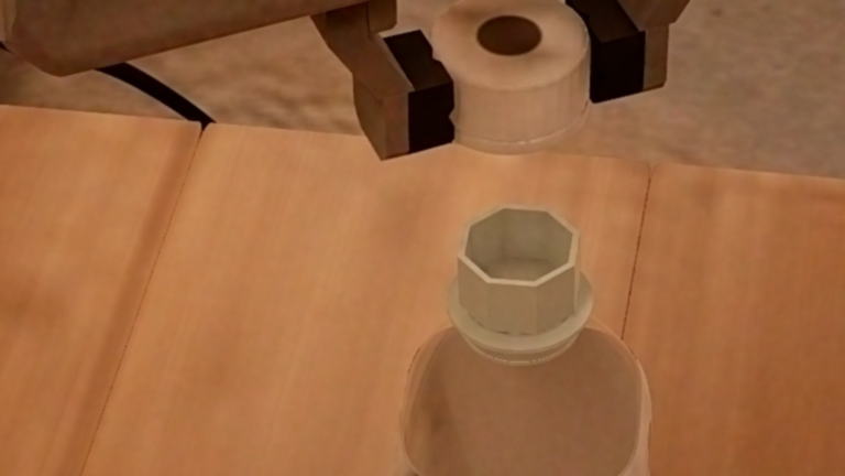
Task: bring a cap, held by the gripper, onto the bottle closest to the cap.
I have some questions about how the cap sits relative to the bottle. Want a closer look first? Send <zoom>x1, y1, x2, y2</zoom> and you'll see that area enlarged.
<zoom>290, 0, 640, 350</zoom>
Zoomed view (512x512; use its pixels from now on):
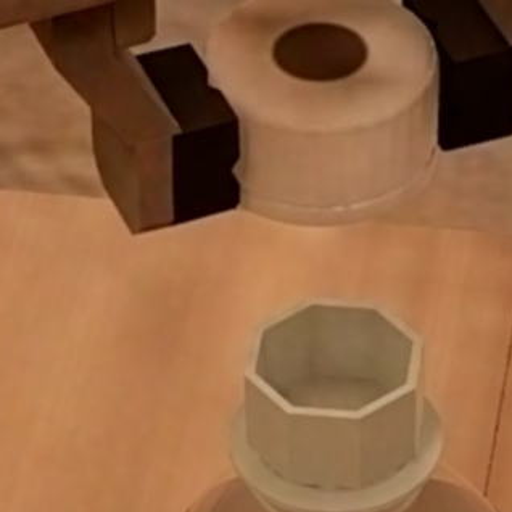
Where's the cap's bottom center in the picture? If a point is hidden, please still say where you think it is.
[320, 154]
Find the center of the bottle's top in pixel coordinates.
[333, 356]
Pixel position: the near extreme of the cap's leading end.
[321, 229]
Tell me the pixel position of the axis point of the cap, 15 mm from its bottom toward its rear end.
[320, 66]
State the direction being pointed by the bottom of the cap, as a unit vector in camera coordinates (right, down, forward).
[0.02, 0.74, 0.67]
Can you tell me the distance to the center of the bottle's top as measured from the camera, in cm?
57.0 cm
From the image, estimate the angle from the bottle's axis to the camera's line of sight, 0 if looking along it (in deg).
47.3°
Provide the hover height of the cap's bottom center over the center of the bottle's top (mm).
38 mm
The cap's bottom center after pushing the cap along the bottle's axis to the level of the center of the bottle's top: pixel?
[324, 360]
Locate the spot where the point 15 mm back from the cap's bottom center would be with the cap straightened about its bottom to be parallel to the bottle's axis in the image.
[318, 67]
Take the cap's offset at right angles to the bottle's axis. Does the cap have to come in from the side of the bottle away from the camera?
No
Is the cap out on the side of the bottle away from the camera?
No
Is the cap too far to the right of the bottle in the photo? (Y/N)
N
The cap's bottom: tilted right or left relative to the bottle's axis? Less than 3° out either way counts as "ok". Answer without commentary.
ok
